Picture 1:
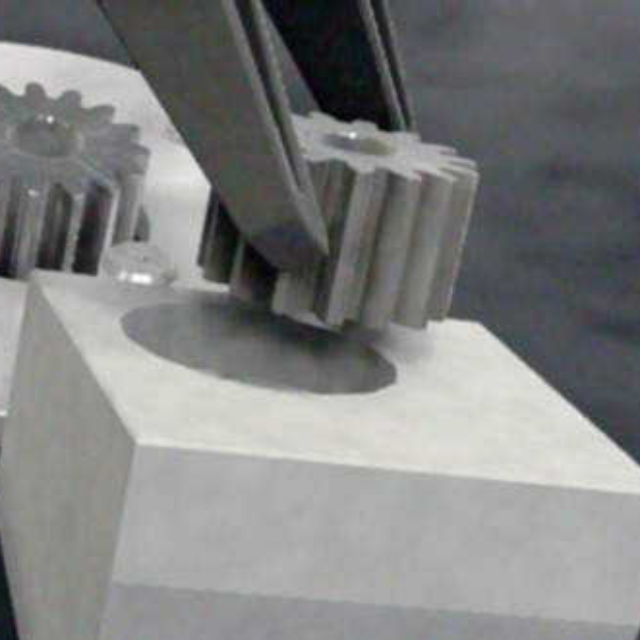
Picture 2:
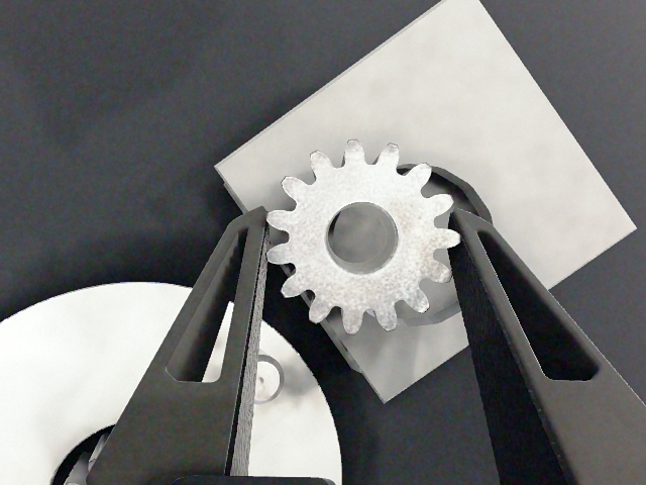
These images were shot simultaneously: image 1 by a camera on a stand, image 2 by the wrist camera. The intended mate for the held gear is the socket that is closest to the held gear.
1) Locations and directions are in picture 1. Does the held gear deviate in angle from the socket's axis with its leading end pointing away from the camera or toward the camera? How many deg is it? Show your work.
Leading end at (321, 290)
20 mm back along its center line: (345, 172)
If it were straight, that would be at (345, 172)
The difference has a component of 0.3 px toward the camera
At about 1.17 px/mm, that's 0.3 / 1.17 = 0.3 mm
Its tail end leans asin(0.3 / 20) = 1° that way, so its leading end points away from the camera
Answer: Away, 1°
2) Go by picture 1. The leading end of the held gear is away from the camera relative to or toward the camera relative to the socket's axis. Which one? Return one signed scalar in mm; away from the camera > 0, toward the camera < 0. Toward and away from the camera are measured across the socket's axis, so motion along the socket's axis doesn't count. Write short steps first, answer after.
Leading end at (321, 290), socket at (259, 347)
Gap along the axis ≈ 7.6 mm
Pushed straight in, it lands at (312, 334)
Its miss has a component of 23.7 px away from the camera
Scale that way ≈ 1.57 px/mm
Offset = 23.7 / 1.57 = 15.1 mm
Answer: 15.1
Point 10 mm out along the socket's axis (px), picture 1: (271, 287)
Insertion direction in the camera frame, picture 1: [-0.19, 0.92, 0.34]
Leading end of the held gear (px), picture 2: (355, 234)
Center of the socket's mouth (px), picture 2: (414, 245)
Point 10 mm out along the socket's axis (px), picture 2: (420, 247)
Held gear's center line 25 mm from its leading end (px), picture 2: (362, 237)
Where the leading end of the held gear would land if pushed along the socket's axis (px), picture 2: (354, 234)
